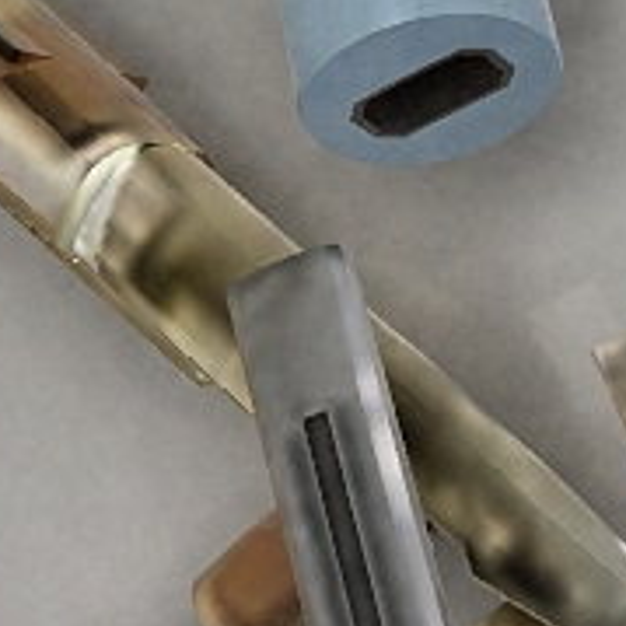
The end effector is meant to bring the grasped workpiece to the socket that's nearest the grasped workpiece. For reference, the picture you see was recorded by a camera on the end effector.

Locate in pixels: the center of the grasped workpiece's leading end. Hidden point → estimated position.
(288, 273)
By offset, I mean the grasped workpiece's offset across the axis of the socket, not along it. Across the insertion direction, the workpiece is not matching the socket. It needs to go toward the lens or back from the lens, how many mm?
Toward the lens, 9 mm.
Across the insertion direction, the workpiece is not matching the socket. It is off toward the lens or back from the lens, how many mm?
Back from the lens, 9 mm.
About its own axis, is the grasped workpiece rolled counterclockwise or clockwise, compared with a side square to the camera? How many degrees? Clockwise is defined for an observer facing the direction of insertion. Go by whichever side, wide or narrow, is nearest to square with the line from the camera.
counterclockwise, 17°
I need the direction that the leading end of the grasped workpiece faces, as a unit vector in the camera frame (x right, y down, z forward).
[-0.25, -0.90, 0.36]
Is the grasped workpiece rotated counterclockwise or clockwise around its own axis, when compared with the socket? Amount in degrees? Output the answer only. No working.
clockwise, 11°
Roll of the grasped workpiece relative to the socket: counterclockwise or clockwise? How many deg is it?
clockwise, 11°
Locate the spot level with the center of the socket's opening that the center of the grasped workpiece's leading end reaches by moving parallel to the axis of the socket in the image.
(273, 185)
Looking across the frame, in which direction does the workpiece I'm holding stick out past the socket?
To the left.
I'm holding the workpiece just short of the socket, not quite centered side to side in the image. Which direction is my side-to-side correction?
Rightward.
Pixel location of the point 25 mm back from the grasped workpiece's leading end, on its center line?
(364, 568)
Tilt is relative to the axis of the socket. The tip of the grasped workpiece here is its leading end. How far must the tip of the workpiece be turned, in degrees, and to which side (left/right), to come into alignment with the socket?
4 degrees, right
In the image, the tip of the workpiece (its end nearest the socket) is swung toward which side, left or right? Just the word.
left
